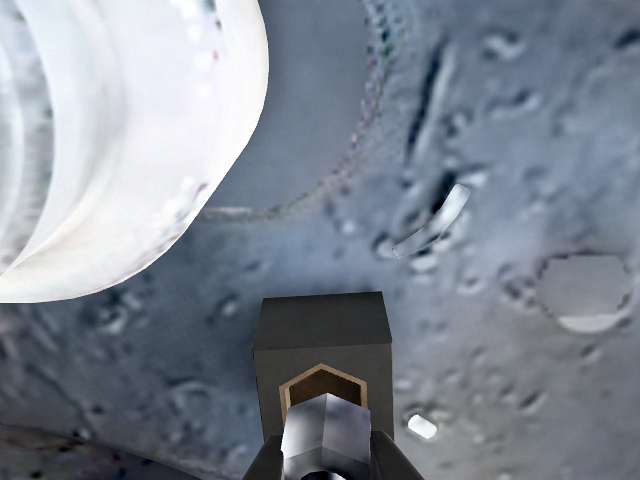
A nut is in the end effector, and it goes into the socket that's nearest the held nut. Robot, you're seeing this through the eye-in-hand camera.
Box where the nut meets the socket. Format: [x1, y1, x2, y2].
[190, 200, 470, 480]
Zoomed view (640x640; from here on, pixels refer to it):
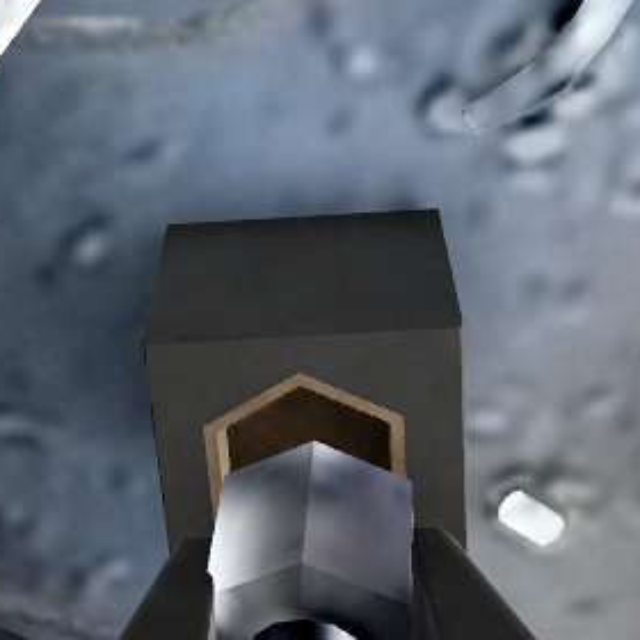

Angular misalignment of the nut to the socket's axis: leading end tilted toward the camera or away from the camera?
toward

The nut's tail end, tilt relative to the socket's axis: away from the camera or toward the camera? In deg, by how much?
away, 13 degrees

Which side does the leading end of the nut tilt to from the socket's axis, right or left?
right

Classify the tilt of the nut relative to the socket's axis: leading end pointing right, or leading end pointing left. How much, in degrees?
right, 5 degrees

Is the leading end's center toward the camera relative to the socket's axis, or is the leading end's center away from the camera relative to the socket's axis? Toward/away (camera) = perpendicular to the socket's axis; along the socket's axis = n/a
toward

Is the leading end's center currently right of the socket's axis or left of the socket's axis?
right
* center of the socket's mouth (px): [306, 469]
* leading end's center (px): [319, 513]
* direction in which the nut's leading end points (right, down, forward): [0.09, -0.55, 0.83]
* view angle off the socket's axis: 37 degrees
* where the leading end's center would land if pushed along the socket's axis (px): [318, 397]
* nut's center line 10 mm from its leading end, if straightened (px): [321, 604]
